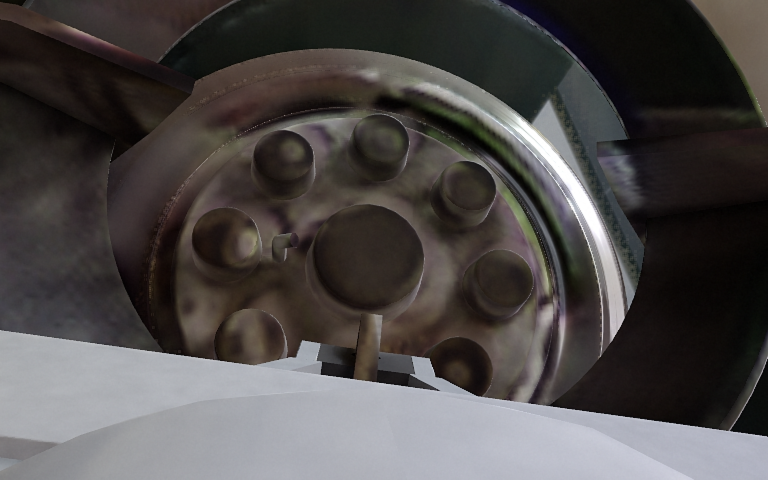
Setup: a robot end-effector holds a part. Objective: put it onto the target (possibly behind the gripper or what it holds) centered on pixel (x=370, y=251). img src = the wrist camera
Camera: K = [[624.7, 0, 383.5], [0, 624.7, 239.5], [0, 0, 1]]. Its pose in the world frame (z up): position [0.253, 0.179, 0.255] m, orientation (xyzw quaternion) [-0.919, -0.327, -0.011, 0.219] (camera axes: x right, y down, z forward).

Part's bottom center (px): (380, 202)
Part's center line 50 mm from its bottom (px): (396, 127)
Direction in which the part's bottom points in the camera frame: [-0.09, 0.38, 0.92]
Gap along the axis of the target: 9 mm
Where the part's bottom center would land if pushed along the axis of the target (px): (376, 213)
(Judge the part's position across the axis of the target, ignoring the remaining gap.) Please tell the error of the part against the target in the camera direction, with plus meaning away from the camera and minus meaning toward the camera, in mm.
+16 mm
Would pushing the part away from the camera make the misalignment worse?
Yes
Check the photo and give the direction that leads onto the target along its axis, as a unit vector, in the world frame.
[0.00, 0.00, -1.00]
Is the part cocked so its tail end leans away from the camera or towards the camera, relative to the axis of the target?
Towards
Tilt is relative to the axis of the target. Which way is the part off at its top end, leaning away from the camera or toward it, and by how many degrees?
Toward the camera, 2.1°
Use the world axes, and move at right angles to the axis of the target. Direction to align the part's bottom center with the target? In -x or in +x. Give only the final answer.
+x
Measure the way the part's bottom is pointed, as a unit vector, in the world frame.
[0.05, 0.06, -1.00]
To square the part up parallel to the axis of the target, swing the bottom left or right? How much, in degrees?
Left, 3.5 deg
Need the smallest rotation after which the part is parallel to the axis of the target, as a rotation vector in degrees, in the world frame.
[-3, 3, 0]
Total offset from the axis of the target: 16 mm
